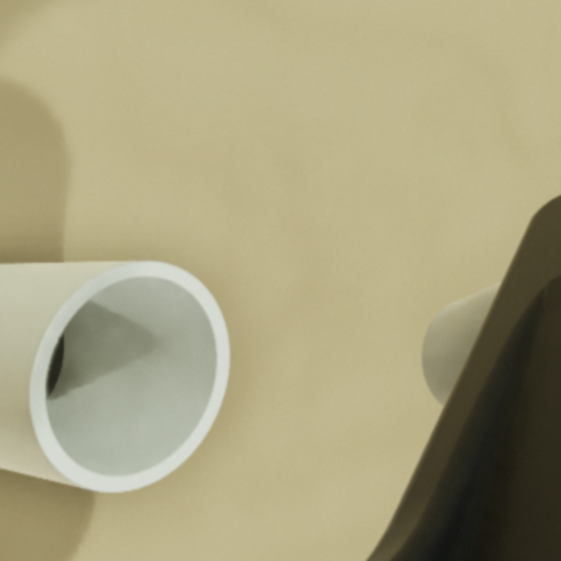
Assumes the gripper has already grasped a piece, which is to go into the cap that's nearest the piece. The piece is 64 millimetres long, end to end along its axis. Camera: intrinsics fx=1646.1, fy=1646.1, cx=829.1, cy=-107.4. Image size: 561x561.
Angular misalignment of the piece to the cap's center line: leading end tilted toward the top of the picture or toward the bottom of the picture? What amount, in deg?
8° down

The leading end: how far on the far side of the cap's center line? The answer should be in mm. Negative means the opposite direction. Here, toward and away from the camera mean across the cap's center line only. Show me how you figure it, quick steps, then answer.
Leading end at (455, 357), cap at (135, 374)
Gap along the axis ≈ 22.2 mm
Pushed straight in, it lands at (230, 337)
Its miss has a component of 85.6 px to the far side
Scale that way ≈ 12.15 px/mm
Offset = 85.6 / 12.15 = 7.0 mm
=> 7.0

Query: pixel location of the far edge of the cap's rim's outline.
(214, 381)

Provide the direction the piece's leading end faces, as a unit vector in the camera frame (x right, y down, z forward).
[-0.83, 0.23, 0.50]

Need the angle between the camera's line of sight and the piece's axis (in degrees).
45
